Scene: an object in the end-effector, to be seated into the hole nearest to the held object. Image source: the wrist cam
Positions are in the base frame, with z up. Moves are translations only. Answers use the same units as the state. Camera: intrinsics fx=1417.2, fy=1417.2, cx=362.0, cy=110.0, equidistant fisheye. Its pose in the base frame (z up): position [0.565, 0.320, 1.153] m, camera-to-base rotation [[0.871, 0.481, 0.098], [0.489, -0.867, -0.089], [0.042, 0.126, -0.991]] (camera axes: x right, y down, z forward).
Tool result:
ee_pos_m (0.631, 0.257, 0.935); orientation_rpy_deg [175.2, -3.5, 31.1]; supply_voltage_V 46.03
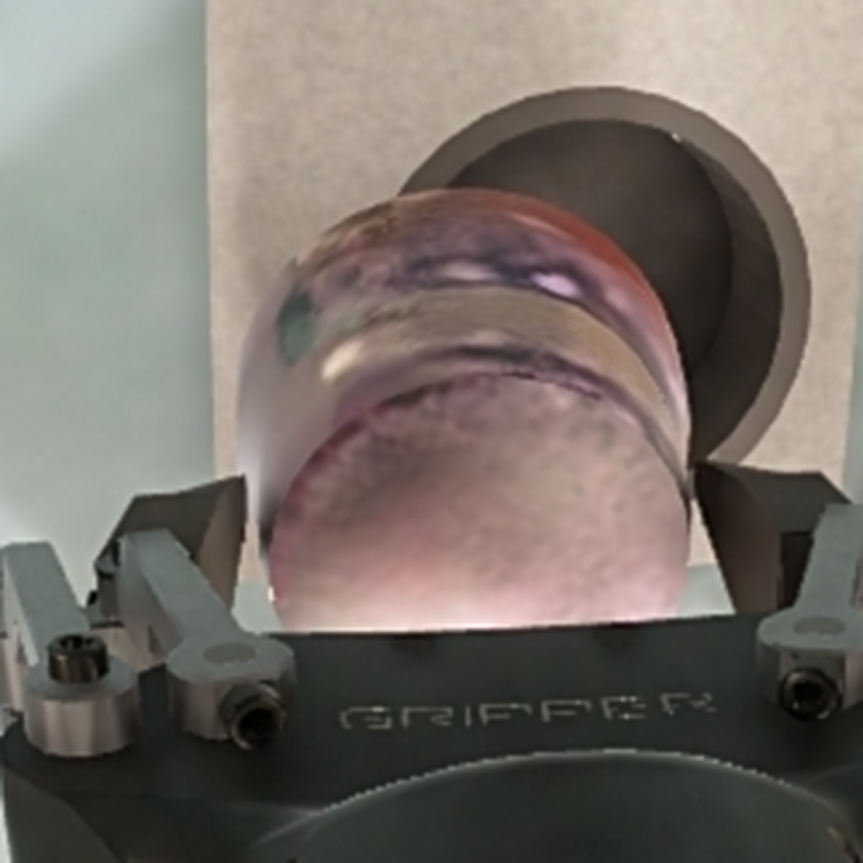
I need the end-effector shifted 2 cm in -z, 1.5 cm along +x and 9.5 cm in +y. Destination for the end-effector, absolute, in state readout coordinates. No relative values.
(0.646, 0.352, 0.915)
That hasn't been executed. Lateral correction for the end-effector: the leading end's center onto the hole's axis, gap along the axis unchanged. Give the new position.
(0.656, 0.278, 0.935)
